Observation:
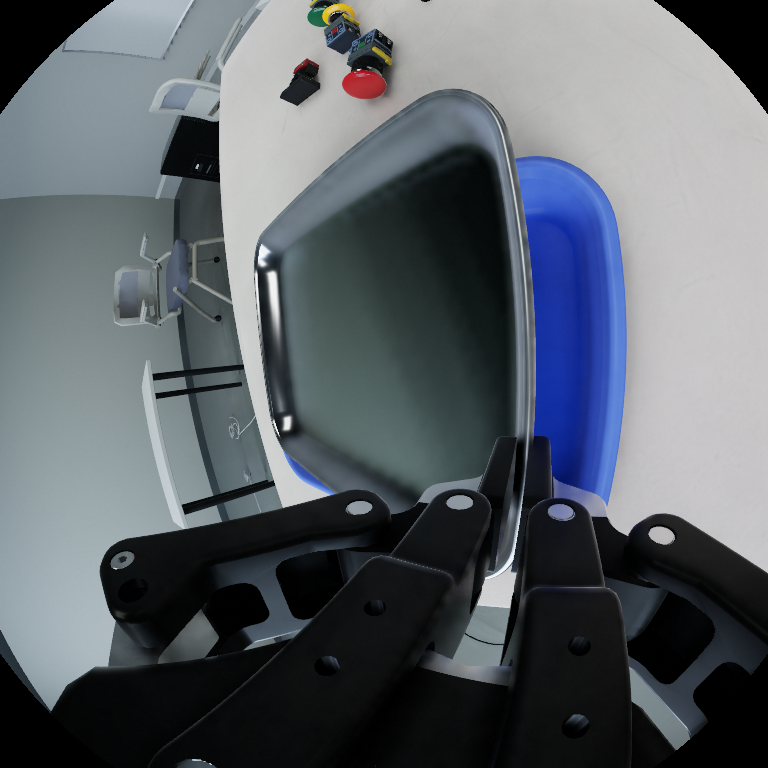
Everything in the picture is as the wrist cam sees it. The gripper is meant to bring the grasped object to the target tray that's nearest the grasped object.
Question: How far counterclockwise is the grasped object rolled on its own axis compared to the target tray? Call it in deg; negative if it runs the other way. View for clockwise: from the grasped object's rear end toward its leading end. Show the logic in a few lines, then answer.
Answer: Across its leading end, its midline runs from (340, 212) to (363, 464)
Matched to the target tray, that would run from (339, 213) to (364, 464)
So it's rolled about 1° clockwise
=> -1

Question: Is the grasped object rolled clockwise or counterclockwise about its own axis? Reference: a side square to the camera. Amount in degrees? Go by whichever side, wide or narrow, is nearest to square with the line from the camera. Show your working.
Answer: Across its leading end, its midline runs from (340, 212) to (363, 464)
Square to the camera, that would run from (336, 215) to (367, 466)
So it's rolled about 4° clockwise
=> clockwise, 4°

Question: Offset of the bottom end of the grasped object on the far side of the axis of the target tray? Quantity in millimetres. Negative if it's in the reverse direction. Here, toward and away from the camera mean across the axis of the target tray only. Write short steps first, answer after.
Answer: Leading end at (350, 341), target tray at (379, 367)
Gap along the axis ≈ 27.5 mm
Pushed straight in, it lands at (383, 340)
Its miss has a component of 5.7 px toward the camera
Scale that way ≈ 1.18 px/mm
Offset = 5.7 / 1.18 = 4.8 mm
=> -4.8

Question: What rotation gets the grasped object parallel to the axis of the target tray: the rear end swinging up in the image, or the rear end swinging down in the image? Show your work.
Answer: Leading end at (350, 341)
20 mm back along its center line: (318, 345)
If it were straight, that would be at (322, 342)
The difference has a component of 2.5 px down in the image
At about 1.9 px/mm, that's 2.5 / 1.9 = 1.3 mm
Its rear end leans asin(1.3 / 20) = 4° that way, so its leading end points up in the image
=> up

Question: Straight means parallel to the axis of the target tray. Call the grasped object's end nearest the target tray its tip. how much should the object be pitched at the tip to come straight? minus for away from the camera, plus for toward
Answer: -11°

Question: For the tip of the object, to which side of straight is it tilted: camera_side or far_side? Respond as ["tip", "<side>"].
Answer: ["tip", "camera_side"]
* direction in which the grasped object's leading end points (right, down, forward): [0.79, -0.18, 0.58]
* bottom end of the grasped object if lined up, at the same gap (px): (347, 371)
